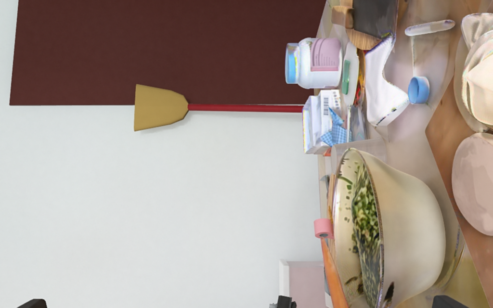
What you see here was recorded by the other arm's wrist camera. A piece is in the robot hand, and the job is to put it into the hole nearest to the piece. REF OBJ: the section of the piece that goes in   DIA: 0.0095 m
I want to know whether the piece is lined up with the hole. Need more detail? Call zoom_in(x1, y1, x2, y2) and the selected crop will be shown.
zoom_in(270, 190, 370, 290)
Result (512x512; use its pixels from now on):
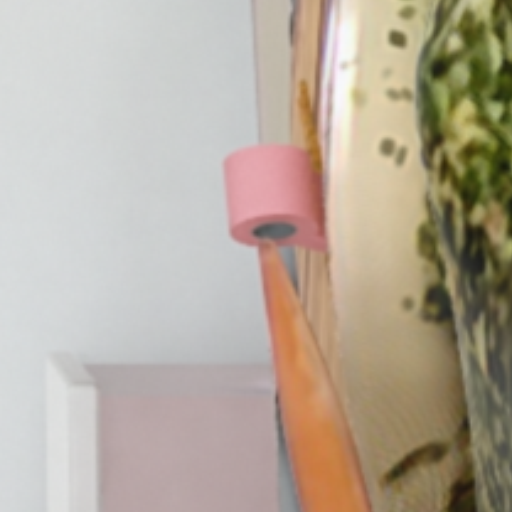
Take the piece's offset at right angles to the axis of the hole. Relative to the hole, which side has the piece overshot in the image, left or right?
Left
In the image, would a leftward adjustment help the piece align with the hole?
No
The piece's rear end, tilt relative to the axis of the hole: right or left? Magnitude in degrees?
9° right
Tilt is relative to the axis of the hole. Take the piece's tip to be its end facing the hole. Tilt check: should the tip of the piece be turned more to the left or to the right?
right
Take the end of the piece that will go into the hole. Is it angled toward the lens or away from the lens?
Toward the lens
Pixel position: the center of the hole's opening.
(274, 231)
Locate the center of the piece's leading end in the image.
(264, 239)
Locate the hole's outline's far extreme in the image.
(275, 238)
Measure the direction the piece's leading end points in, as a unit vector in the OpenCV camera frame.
[-0.15, -0.83, 0.53]
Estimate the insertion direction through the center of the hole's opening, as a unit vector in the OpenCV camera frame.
[0.00, -0.83, 0.55]
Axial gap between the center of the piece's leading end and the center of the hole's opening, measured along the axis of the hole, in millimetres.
3.1 mm
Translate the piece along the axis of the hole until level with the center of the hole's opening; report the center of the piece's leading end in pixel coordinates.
(263, 231)
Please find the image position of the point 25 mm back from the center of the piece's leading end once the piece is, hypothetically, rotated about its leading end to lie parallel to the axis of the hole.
(271, 302)
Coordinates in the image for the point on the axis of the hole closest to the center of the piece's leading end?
(275, 238)
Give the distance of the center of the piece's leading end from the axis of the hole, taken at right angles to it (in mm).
3.9
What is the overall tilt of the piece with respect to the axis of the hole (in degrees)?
9
